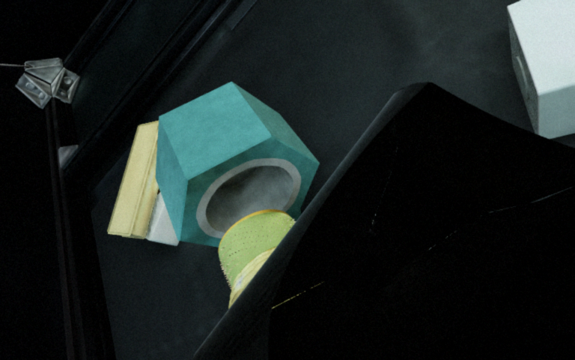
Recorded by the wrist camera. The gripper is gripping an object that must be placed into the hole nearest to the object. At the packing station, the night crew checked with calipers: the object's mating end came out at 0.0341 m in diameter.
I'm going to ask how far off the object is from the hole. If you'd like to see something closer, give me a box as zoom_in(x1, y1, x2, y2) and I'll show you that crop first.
zoom_in(60, 50, 330, 320)
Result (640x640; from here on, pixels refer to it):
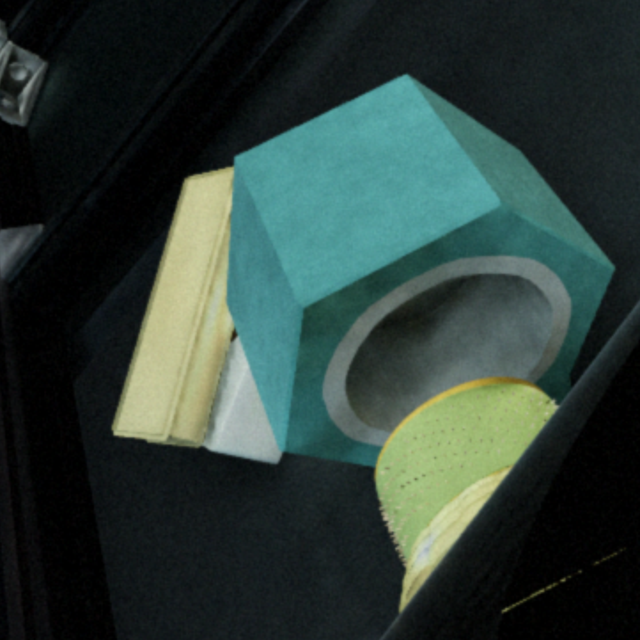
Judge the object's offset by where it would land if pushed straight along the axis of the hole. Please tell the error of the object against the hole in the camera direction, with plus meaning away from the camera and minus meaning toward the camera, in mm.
-11 mm
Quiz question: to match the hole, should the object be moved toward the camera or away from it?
Away from it
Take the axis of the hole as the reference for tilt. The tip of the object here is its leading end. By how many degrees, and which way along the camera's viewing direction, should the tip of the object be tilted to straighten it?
5° toward the camera
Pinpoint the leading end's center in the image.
(466, 446)
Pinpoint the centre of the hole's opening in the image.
(454, 358)
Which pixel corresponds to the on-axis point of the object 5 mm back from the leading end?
(481, 475)
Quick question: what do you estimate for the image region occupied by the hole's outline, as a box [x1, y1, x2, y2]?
[345, 273, 552, 433]
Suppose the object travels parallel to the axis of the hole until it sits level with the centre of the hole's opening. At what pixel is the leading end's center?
(404, 332)
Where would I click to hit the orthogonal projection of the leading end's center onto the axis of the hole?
(516, 466)
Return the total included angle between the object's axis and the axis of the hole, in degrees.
5°
